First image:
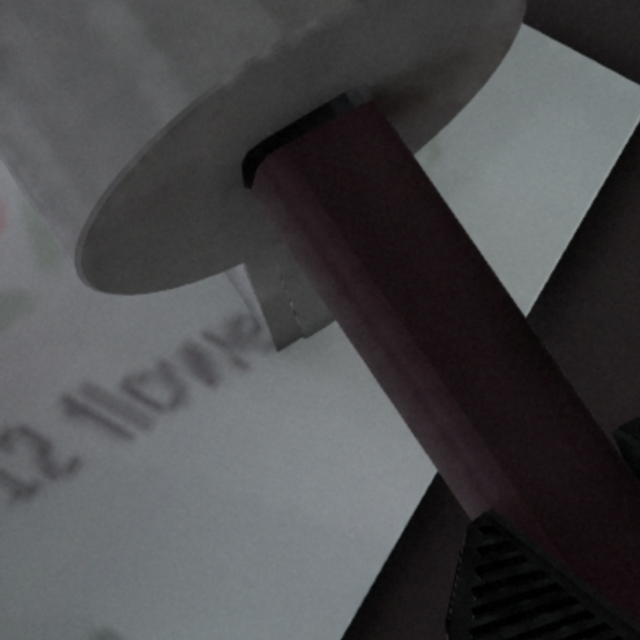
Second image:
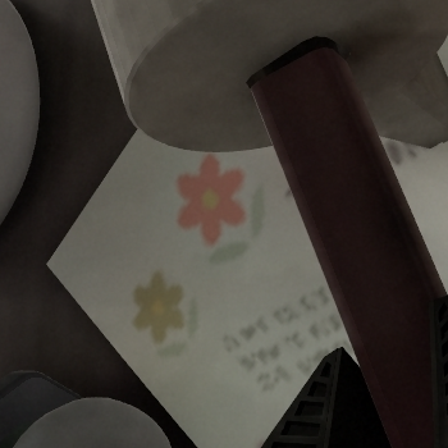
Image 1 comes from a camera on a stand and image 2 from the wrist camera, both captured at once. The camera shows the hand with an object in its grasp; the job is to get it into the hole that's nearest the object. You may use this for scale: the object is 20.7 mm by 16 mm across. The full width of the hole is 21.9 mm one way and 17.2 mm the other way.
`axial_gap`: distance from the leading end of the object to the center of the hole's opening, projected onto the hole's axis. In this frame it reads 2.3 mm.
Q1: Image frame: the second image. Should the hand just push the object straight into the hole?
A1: No. Turn the object 9.2° anticlockwise, as seen from its back end. Then guide it straight in.
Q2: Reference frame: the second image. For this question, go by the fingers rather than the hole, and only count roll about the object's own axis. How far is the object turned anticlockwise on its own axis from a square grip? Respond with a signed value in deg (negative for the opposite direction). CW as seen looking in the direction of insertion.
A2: -5.6
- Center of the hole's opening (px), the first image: (307, 136)
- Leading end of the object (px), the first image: (314, 148)
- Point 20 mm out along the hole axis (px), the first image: (382, 246)
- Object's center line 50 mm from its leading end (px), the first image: (506, 430)
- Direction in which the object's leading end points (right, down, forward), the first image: [-0.56, -0.80, 0.21]
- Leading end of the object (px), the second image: (299, 77)
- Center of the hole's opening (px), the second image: (298, 68)
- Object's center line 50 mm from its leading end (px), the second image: (383, 280)
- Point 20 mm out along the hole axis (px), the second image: (329, 145)
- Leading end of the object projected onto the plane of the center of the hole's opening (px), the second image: (296, 68)
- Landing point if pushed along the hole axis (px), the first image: (305, 136)
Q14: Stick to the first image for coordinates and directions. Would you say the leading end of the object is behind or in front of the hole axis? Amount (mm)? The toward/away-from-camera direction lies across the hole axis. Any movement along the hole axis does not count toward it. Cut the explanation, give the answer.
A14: In front, 0.6 mm
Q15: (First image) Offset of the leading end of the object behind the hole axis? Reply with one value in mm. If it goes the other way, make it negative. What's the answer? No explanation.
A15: -0.6
